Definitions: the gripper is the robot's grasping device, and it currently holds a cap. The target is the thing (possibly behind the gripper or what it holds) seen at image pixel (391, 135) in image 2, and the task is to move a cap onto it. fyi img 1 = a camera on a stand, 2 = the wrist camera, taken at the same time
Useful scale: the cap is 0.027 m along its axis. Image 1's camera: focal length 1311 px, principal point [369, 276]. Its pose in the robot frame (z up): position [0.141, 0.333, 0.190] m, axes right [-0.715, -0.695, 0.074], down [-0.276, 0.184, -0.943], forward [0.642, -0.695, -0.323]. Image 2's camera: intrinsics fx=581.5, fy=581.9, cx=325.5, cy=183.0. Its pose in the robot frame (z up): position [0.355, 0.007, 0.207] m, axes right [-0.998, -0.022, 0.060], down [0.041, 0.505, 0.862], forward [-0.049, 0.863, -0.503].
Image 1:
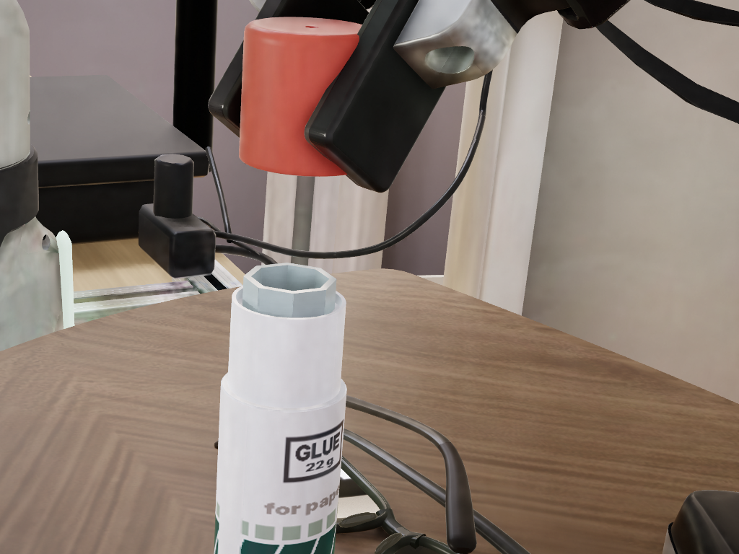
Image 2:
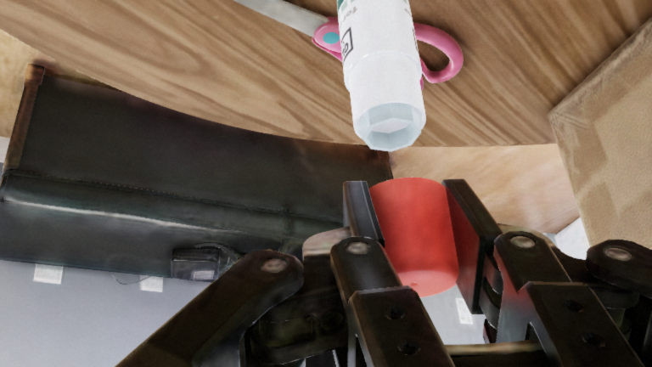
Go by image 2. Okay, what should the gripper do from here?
It's lined up and straight, so push it straight on.
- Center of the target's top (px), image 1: [290, 277]
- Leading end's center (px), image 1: [305, 160]
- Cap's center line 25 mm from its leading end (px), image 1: [311, 33]
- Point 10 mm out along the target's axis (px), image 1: [292, 230]
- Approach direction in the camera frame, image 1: [-0.07, 0.94, 0.32]
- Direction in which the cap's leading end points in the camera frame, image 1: [-0.06, 0.95, 0.32]
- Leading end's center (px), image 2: [402, 199]
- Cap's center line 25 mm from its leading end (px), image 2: [413, 279]
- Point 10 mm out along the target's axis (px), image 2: [395, 161]
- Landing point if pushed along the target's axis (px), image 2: [392, 131]
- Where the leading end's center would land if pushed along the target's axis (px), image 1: [298, 276]
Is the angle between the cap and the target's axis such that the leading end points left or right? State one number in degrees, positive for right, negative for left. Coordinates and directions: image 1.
1
